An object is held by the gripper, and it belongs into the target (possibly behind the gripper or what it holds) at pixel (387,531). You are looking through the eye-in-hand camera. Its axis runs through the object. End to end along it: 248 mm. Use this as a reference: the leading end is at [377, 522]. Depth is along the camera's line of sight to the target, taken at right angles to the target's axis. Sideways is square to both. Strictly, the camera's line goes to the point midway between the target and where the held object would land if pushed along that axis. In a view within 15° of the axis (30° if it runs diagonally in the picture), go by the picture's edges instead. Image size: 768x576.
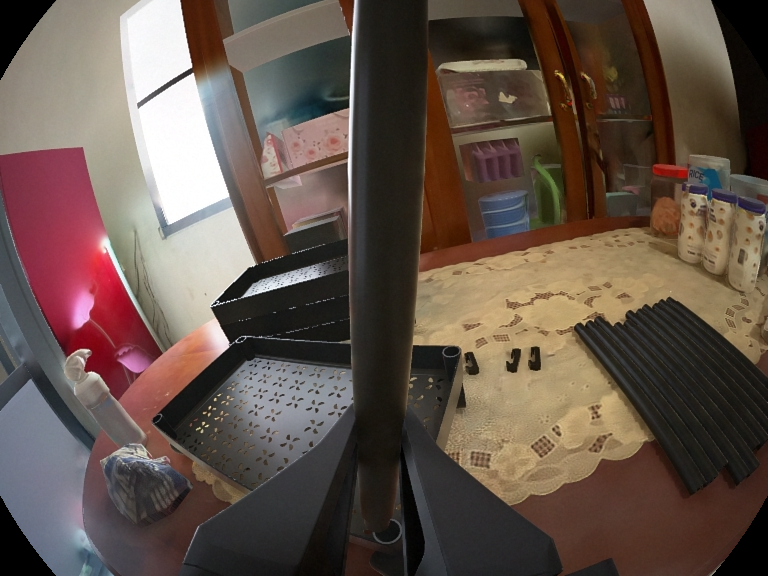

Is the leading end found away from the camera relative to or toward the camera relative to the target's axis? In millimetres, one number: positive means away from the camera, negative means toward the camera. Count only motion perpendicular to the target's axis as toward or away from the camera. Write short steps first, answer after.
Leading end at [377, 522], target at [387, 531]
Gap along the axis ≈ 11.2 mm
Pushed straight in, it lands at [382, 528]
Its miss has a component of 5.1 px away from the camera
Scale that way ≈ 1.51 px/mm
Offset = 5.1 / 1.51 = 3.4 mm
=> 3.4
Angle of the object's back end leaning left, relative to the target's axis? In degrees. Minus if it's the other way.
-13
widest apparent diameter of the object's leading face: 25 px
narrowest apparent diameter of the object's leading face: 21 px
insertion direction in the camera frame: [0.24, 0.88, 0.40]
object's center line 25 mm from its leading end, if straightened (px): [363, 505]
